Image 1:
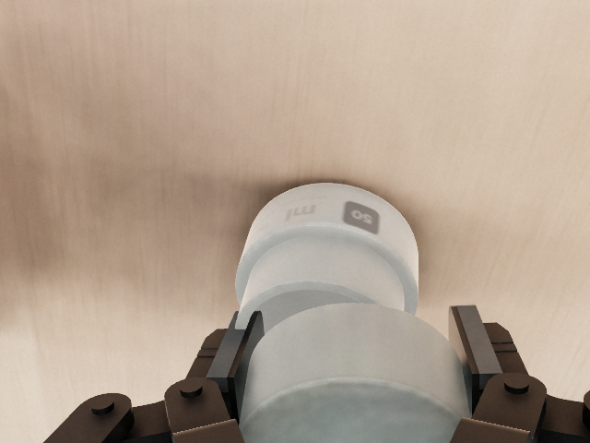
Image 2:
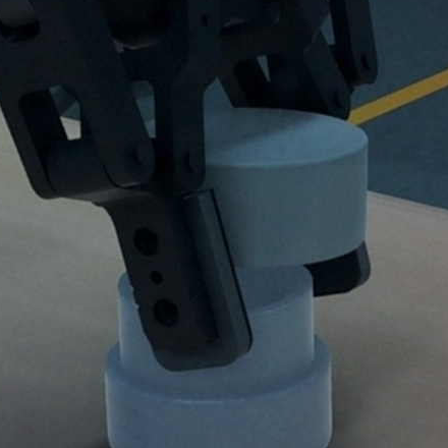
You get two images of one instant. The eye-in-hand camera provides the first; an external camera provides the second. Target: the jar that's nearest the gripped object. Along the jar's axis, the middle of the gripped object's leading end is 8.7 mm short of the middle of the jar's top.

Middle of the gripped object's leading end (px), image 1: [354, 381]
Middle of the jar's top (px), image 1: [317, 345]
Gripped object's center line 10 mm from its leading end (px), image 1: [354, 413]
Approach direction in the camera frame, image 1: [0.14, -0.59, 0.80]
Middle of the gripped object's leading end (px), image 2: [247, 232]
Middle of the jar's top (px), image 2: [214, 280]
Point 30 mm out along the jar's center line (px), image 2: [210, 154]
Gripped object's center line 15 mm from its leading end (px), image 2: [248, 168]
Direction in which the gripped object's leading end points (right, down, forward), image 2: [0.01, 0.96, 0.27]
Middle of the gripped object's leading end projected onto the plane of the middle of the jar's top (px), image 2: [248, 268]
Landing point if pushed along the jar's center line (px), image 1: [356, 355]
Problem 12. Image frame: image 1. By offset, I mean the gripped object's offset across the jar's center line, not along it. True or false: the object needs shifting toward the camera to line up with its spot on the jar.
True
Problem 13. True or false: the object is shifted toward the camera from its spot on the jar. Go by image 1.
False
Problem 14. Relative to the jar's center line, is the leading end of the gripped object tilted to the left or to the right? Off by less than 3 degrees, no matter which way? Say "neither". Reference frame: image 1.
Left
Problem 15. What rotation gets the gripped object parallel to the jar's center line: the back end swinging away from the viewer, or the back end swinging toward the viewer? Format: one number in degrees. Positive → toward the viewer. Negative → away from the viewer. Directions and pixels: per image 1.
-1
